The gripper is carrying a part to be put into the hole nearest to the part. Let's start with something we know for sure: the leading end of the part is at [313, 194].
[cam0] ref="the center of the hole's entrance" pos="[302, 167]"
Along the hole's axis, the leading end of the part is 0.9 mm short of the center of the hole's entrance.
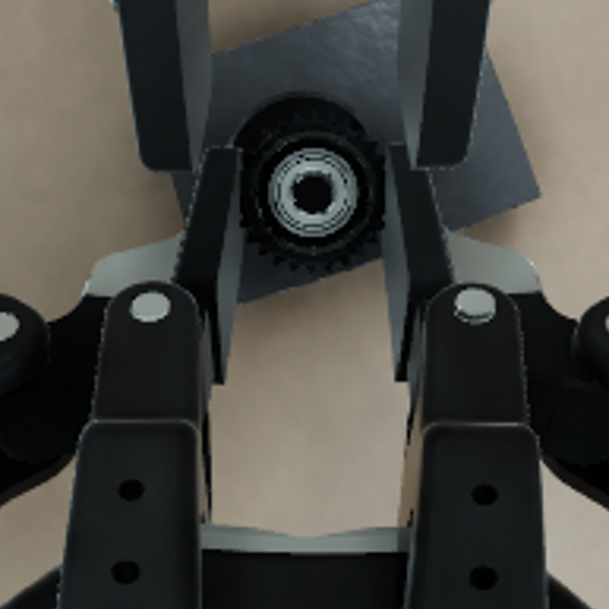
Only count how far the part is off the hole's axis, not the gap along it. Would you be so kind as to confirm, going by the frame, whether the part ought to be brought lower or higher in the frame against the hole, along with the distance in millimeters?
Higher, 5 mm
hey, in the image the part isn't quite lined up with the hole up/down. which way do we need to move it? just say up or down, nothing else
up
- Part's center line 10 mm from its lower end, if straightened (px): [313, 193]
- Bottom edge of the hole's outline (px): [303, 245]
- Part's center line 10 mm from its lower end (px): [313, 192]
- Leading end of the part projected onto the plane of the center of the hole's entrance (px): [312, 194]
